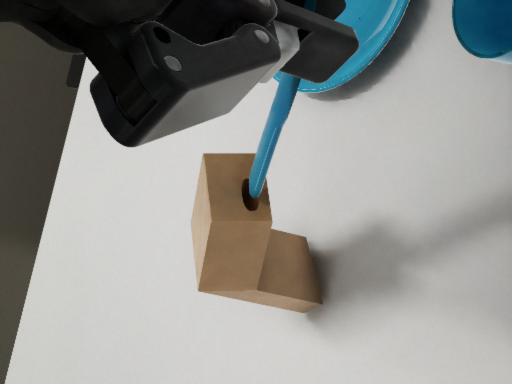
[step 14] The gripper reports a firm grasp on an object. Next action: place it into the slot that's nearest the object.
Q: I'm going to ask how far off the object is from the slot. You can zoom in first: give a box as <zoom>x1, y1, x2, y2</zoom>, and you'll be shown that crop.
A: <zoom>170, 110, 320, 260</zoom>
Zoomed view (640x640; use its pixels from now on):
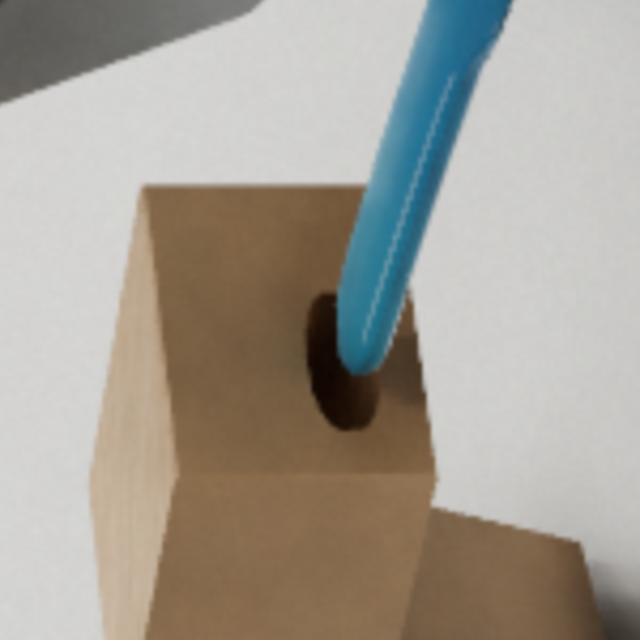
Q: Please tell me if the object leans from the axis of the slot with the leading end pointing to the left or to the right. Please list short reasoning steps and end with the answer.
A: Leading end at (350, 353)
30 mm back along its center line: (423, 130)
If it were straight, that would be at (399, 128)
The difference has a component of 23.7 px to the right
At about 12.53 px/mm, that's 23.7 / 12.53 = 1.9 mm
Its back end leans asin(1.9 / 30) = 4° that way, so its leading end points to the left
Final answer: left
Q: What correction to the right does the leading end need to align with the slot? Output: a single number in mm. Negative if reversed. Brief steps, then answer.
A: Leading end at (350, 353), slot at (342, 361)
Gap along the axis ≈ 0.8 mm
Pushed straight in, it lands at (349, 359)
Its miss has a component of 6.9 px to the right
Scale that way ≈ 12.06 px/mm
Offset = 6.9 / 12.06 = 0.6 mm
Final answer: -0.6
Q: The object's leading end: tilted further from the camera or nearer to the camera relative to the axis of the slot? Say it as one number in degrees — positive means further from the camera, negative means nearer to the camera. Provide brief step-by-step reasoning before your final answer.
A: Leading end at (350, 353)
30 mm back along its center line: (423, 130)
If it were straight, that would be at (399, 128)
The difference has a component of 4.0 px further from the camera
At about 9.68 px/mm, that's 4.0 / 9.68 = 0.4 mm
Its back end leans asin(0.4 / 30) = 1° that way, so its leading end points nearer to the camera
Final answer: -1
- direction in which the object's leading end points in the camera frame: [-0.19, 0.59, 0.78]
